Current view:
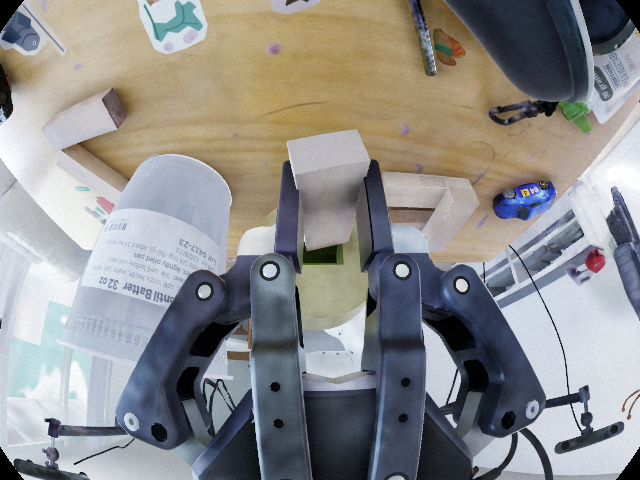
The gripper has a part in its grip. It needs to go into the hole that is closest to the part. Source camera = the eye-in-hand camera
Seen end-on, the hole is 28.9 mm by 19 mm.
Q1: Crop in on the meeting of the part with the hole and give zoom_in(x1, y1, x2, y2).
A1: zoom_in(180, 80, 390, 290)
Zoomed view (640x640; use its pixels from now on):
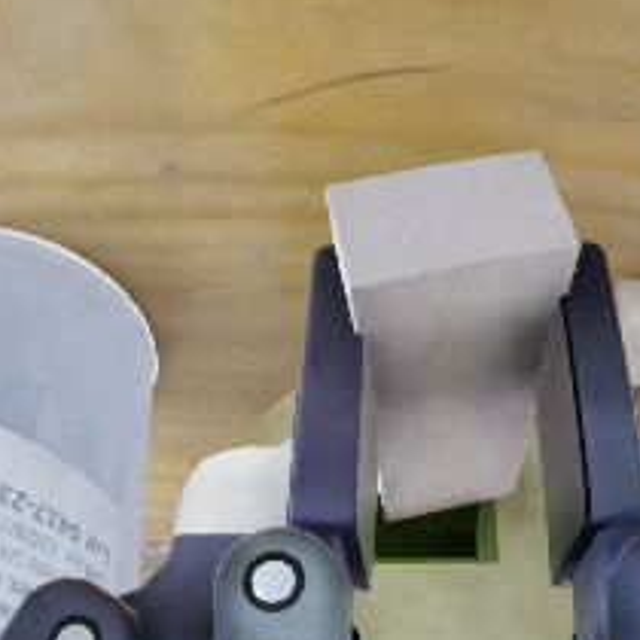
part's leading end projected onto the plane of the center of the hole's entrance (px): [438, 518]

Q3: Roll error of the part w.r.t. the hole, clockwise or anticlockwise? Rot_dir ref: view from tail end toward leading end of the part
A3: anticlockwise

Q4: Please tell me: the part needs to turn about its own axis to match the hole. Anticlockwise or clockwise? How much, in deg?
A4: 12° clockwise
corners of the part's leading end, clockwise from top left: [370, 453], [493, 426], [512, 494], [386, 523]
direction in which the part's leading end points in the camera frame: [0.00, 0.34, 0.94]

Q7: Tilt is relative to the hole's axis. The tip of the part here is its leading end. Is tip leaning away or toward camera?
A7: away

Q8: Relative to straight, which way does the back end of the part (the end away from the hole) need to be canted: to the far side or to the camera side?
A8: Far side
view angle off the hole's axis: 29°
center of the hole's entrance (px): [418, 517]

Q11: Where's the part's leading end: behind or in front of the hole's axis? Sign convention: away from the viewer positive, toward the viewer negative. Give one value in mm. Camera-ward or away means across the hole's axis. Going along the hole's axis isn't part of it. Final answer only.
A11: -0.1

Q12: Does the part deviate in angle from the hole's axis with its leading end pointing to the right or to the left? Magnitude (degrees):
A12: 1° right

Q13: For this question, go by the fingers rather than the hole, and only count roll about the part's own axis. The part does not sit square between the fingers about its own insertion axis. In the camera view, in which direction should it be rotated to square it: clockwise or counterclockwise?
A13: Clockwise

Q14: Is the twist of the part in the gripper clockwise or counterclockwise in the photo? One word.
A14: counterclockwise
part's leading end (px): [441, 473]
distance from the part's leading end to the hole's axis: 4.1 mm
